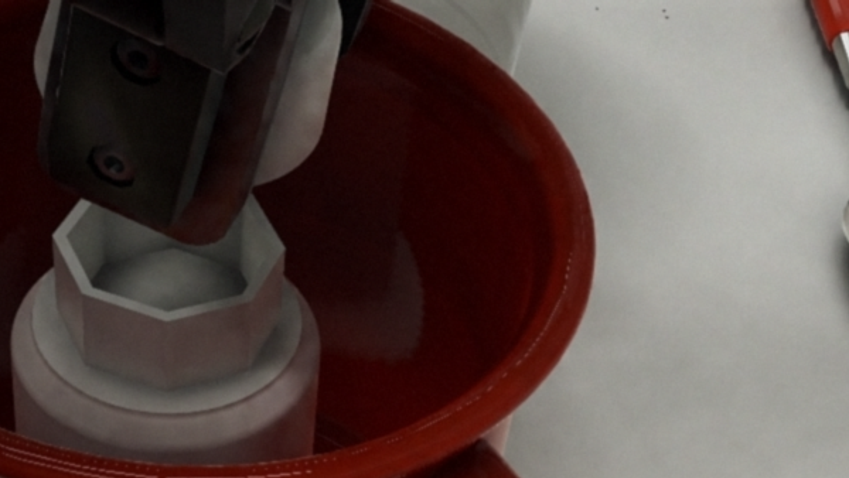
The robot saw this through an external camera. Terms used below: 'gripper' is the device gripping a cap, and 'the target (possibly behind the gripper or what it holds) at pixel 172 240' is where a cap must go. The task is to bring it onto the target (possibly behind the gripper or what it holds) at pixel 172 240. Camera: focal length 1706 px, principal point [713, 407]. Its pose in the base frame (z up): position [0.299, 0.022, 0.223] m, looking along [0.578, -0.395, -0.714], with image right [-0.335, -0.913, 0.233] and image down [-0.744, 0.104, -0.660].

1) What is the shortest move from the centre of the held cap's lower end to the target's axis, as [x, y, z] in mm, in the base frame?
[-5.5, 2.0, 0.0]

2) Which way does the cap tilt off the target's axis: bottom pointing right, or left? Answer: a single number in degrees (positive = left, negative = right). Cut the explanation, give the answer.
9

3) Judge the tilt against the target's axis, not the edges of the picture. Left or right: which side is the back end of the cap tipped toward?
Right

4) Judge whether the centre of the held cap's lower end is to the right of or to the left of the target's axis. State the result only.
right

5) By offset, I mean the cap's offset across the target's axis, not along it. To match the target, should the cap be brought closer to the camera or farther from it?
Closer

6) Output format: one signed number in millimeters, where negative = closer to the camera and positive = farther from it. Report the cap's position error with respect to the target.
5.7

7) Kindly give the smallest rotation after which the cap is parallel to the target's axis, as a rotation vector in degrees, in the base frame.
[-8, 7, 0]

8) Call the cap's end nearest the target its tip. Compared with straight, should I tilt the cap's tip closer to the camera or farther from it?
Closer to the camera.

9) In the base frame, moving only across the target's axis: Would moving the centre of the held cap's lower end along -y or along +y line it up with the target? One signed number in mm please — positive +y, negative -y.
2.0

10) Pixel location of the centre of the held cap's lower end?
[184, 83]

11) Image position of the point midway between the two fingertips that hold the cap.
[209, 105]

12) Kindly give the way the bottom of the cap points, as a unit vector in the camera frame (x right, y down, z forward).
[-0.40, 0.57, 0.71]

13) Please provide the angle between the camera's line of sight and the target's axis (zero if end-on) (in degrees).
47

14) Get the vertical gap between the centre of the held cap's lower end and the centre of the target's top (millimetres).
19.2

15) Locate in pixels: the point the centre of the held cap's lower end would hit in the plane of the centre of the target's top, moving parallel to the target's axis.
[182, 208]
